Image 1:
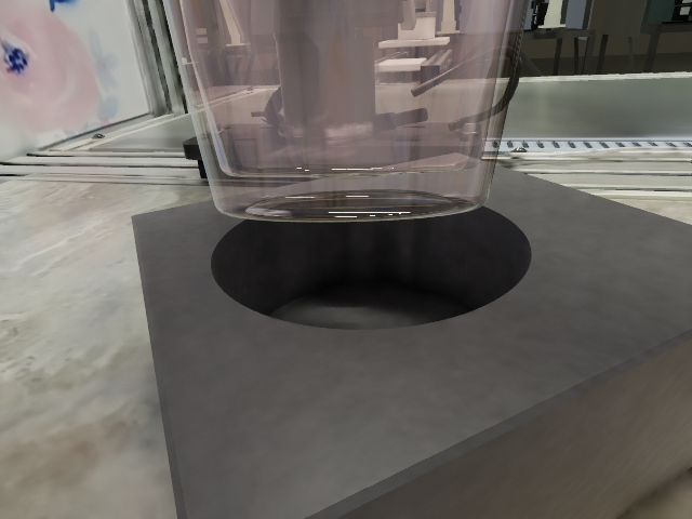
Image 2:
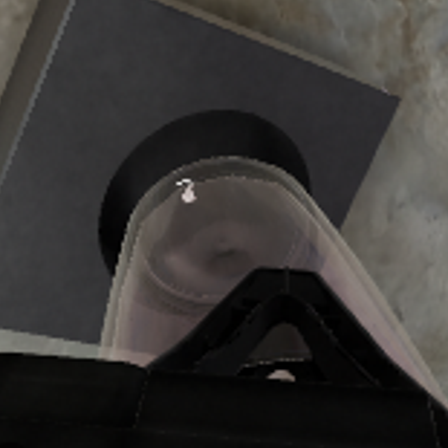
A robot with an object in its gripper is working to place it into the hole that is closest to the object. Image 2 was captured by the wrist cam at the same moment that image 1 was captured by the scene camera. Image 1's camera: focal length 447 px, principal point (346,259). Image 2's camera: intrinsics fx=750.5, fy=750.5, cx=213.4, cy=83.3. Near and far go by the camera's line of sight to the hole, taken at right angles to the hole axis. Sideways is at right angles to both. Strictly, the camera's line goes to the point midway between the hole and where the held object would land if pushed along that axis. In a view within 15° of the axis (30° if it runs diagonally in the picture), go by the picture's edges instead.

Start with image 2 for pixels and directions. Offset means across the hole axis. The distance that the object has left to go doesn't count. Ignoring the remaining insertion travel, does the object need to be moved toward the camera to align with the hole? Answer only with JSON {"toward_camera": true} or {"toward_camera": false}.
{"toward_camera": true}

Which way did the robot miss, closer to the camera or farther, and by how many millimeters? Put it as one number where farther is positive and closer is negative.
+3.7 mm
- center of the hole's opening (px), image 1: (367,238)
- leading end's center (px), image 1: (351,207)
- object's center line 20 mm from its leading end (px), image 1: (348,119)
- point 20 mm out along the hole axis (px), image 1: (364,155)
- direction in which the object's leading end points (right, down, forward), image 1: [0.03, 0.98, 0.20]
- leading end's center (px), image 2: (221,236)
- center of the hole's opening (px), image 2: (209,216)
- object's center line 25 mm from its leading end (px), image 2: (233,289)
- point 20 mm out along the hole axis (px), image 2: (232,245)
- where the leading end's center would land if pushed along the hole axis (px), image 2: (213,225)
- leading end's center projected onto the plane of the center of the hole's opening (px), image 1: (352,236)

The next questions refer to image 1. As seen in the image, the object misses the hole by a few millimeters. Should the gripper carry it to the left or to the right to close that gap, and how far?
To the right, 3.6 mm
